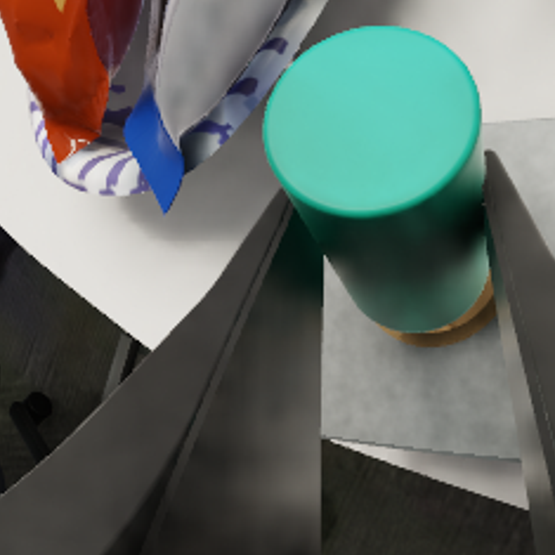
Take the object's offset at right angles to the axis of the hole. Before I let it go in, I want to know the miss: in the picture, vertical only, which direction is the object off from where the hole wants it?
Down

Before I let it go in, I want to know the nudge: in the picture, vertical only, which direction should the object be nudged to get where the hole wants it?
Up

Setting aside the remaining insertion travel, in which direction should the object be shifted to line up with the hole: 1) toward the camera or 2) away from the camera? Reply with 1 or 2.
2

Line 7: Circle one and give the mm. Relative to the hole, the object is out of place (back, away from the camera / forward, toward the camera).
Forward, toward the camera, 1.0 mm

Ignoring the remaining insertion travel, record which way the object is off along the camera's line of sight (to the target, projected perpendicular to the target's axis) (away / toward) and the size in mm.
Toward, 1.0 mm

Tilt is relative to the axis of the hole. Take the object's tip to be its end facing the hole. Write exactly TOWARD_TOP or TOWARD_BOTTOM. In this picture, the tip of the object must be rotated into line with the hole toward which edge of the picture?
TOWARD_TOP

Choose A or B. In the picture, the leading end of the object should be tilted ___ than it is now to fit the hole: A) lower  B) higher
B

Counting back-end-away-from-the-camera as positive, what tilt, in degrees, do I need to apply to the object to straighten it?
16 degrees

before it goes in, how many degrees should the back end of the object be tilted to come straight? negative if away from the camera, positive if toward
-16°
